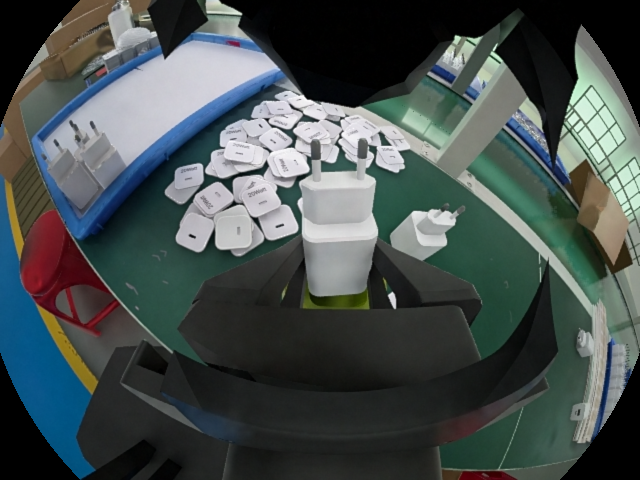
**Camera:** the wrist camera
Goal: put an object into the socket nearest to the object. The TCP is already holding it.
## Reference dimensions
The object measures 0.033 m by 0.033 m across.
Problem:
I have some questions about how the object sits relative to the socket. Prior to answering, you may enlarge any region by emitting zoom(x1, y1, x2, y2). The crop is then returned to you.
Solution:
zoom(210, 90, 500, 380)
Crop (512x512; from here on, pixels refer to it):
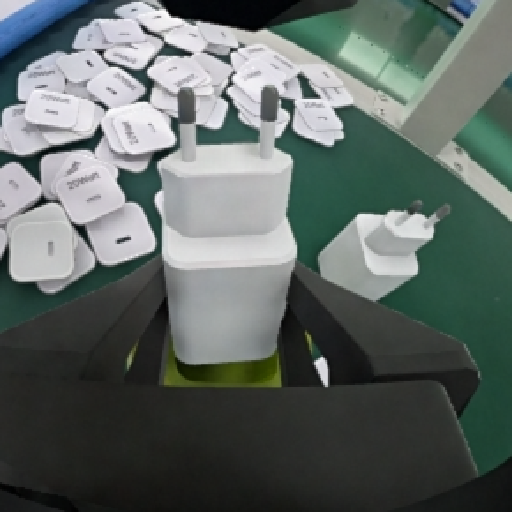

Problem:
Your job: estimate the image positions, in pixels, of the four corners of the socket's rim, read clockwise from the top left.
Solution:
[177, 279], [273, 287], [278, 383], [174, 380]

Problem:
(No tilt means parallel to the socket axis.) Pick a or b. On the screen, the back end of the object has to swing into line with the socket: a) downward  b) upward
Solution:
a

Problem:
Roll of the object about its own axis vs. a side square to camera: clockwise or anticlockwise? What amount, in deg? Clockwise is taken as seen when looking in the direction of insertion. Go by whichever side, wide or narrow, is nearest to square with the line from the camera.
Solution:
anticlockwise, 7°

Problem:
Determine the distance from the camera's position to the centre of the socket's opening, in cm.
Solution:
15.2 cm

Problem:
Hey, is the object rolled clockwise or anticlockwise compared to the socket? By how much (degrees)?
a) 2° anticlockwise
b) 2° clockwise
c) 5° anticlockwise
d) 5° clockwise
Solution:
a

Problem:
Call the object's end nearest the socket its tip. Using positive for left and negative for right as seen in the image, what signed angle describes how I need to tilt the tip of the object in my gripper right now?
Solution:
12°

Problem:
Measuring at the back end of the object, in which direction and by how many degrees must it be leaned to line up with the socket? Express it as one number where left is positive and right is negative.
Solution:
-12°

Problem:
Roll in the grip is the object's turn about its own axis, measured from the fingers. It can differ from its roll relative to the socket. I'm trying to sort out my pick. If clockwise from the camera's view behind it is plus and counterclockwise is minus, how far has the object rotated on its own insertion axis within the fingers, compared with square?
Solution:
-6°

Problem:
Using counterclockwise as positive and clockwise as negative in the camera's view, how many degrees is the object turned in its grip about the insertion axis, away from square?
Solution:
+6°

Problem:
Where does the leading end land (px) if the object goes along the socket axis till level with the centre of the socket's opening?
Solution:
[213, 331]

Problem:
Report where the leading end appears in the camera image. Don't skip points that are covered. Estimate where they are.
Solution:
[222, 321]

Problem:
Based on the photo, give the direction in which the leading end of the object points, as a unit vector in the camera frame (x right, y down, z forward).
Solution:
[0.03, 0.71, 0.71]

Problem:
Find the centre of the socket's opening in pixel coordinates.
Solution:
[227, 331]
